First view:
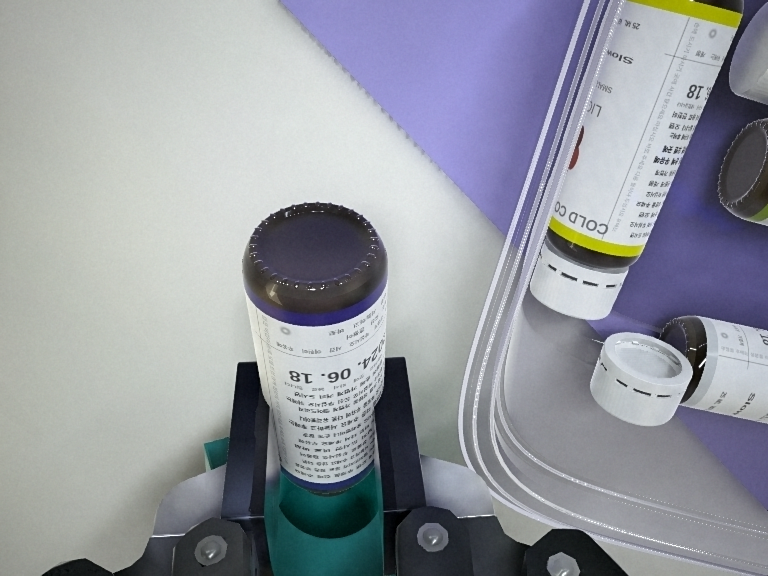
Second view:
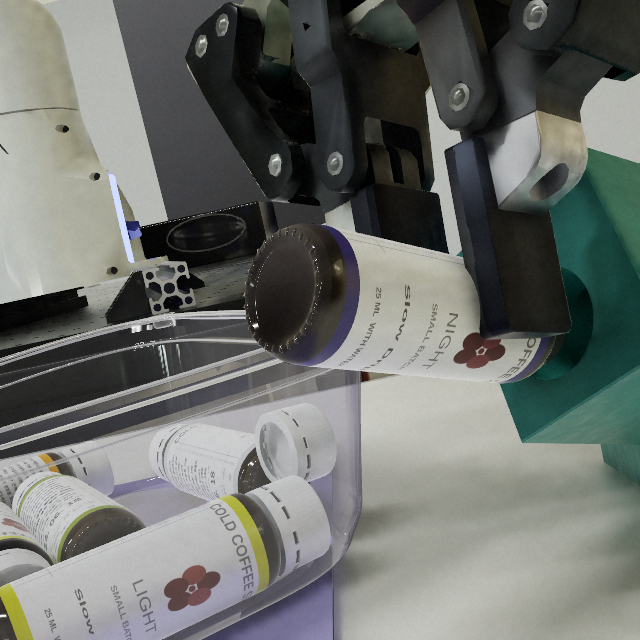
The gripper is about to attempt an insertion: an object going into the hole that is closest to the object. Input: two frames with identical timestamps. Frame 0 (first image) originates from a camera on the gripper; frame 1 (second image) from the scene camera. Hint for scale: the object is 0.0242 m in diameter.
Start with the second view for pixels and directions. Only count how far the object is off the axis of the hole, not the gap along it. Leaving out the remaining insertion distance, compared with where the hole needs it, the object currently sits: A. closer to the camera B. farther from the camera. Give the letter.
A

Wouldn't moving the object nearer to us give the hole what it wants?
No

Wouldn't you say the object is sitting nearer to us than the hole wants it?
Yes

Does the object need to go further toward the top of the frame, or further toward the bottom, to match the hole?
Further toward the top

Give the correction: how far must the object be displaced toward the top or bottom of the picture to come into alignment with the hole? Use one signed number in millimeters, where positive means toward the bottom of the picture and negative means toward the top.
-2.2 mm

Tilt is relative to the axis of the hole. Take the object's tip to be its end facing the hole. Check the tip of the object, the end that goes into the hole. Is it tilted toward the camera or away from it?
Away from it
